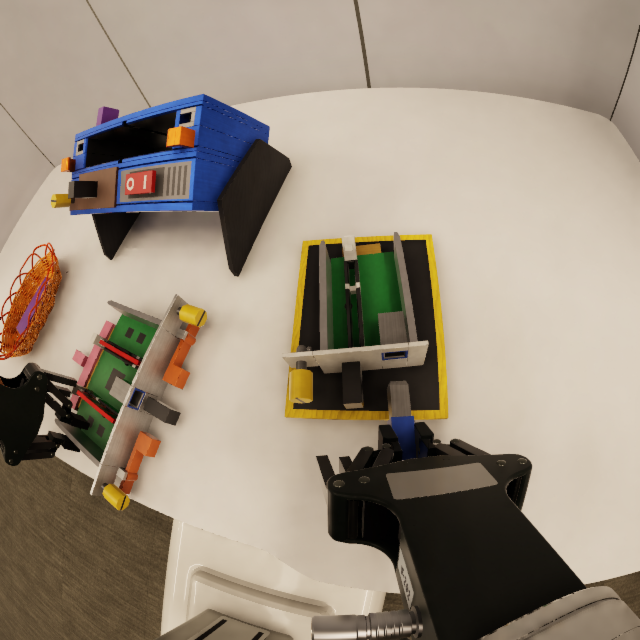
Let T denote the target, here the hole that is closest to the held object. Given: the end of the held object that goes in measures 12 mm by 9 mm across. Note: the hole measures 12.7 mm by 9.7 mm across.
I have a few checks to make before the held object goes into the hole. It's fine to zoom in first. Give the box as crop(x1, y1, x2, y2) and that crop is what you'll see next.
crop(320, 330, 470, 480)
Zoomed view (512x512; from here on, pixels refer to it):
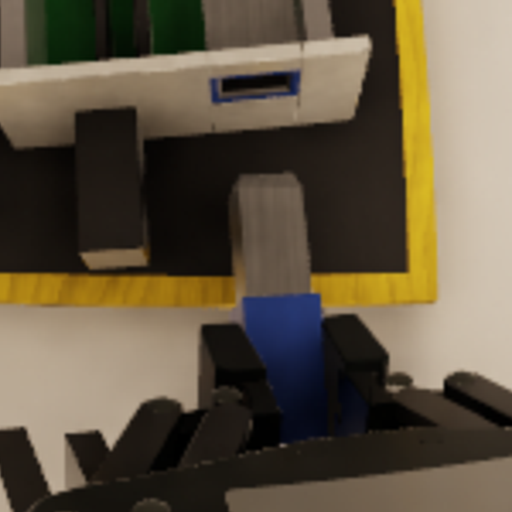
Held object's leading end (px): [263, 179]
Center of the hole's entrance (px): [255, 87]
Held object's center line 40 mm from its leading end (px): [281, 396]
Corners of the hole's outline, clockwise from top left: [219, 80], [291, 73], [289, 93], [220, 100]
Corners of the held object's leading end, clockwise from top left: [238, 173], [297, 171], [286, 185], [229, 187]
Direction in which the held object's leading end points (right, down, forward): [-0.01, -0.87, 0.49]
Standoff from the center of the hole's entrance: 17.5 mm
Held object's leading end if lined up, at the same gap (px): [263, 177]
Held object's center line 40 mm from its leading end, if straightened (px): [279, 397]
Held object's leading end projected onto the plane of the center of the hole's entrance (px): [254, 90]
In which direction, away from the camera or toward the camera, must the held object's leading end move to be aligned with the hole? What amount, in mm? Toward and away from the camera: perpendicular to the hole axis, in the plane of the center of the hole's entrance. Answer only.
Toward, 1.8 mm
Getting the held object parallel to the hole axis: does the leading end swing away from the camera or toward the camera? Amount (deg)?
Toward, 2°
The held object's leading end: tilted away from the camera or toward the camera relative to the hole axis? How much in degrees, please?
Away, 2°
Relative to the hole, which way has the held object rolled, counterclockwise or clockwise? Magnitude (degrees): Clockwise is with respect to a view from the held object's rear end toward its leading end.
Clockwise, 12°
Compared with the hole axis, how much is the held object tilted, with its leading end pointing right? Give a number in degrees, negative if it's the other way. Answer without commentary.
0
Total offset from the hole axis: 1.8 mm
